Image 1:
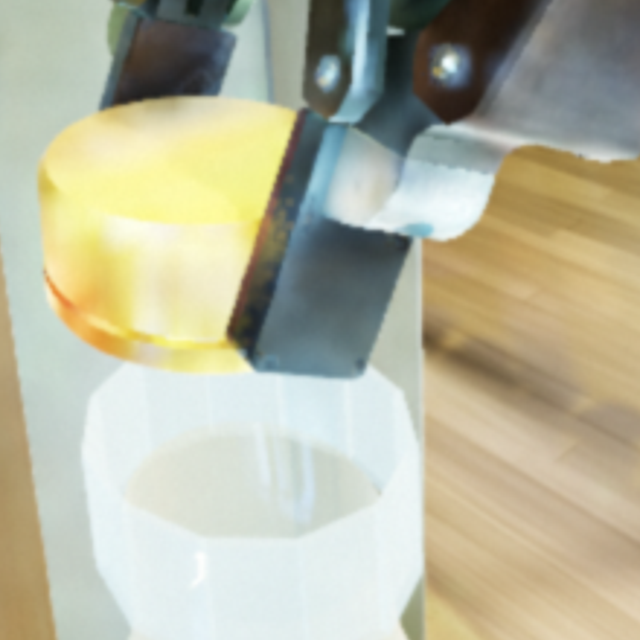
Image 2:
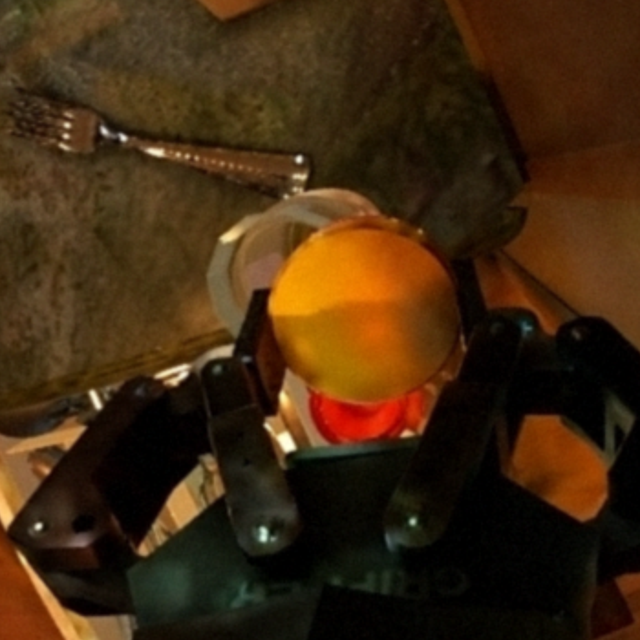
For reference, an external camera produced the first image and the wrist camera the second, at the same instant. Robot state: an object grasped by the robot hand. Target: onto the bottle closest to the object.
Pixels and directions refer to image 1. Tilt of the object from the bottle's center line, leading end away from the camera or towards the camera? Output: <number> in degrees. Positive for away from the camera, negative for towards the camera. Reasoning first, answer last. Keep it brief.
If it were straight, the object would be seen about 59° from end-on
It's seen about 59° from end-on
Its rear end leans 59 - 59 = 0°
Final answer: 0

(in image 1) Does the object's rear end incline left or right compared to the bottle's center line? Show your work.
Leading end at (199, 281)
20 mm back along its center line: (194, 173)
If it were straight, that would be at (190, 174)
The difference has a component of 4.1 px right
At about 6.09 px/mm, that's 4.1 / 6.09 = 0.7 mm
Its rear end leans asin(0.7 / 20) = 2° that way, so its leading end points left
Final answer: Right

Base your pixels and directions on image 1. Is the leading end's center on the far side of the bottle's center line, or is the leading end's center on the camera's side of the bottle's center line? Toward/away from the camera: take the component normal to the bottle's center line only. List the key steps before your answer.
Image 1: leading end at (199, 281), bottle at (243, 420)
Image 2: leading end at (368, 300), bottle at (279, 284)
Let g be the gap along the axis, d the offset away from image 1's camera, and s the offset to the right in image 1
s ≈ -5.1 mm
In image 1 it looks 22.1 mm out along the axis: 0.78 g + 0.62 d + 0.01 s = 22.1
In image 2 it looks 20.1 mm across the axis (down is positive): 0.82 d + 0.57 s = 20.1
Solving: g = 6.1 mm, d = 28.1 mm
Final answer: Far side

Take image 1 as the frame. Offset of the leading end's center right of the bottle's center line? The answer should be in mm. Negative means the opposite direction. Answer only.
-5.1

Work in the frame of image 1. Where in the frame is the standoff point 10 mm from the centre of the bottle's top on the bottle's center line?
(239, 361)

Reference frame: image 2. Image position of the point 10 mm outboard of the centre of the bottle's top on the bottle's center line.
(273, 289)

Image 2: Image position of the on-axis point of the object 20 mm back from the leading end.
(363, 315)

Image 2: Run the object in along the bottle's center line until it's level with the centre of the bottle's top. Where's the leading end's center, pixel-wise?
(369, 296)

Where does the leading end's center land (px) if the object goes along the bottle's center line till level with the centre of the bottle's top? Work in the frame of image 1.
(202, 312)

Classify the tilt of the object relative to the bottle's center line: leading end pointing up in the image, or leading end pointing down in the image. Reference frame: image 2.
Up
